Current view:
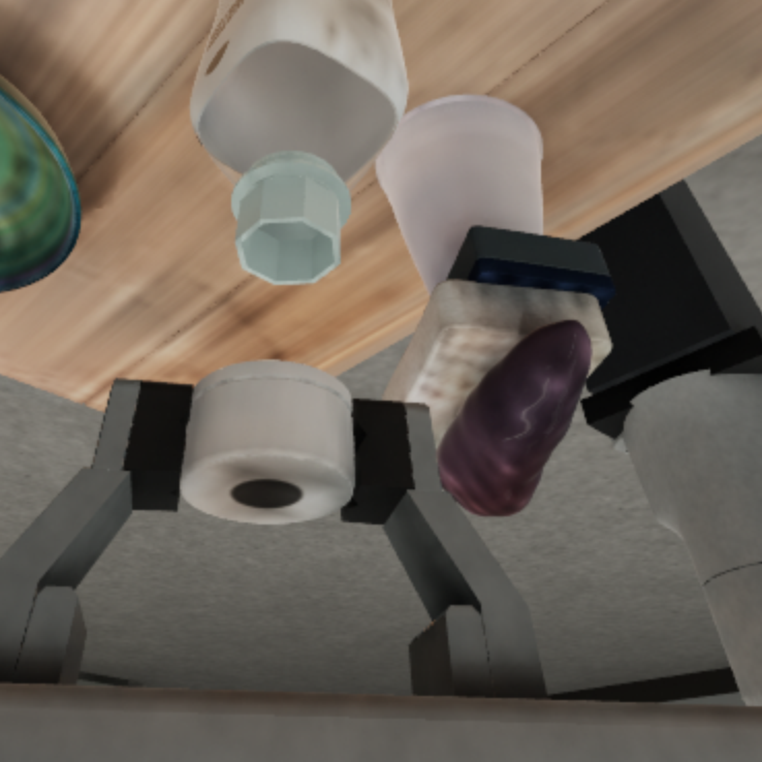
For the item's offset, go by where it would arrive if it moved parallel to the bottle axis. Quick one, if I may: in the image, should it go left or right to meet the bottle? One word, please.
right
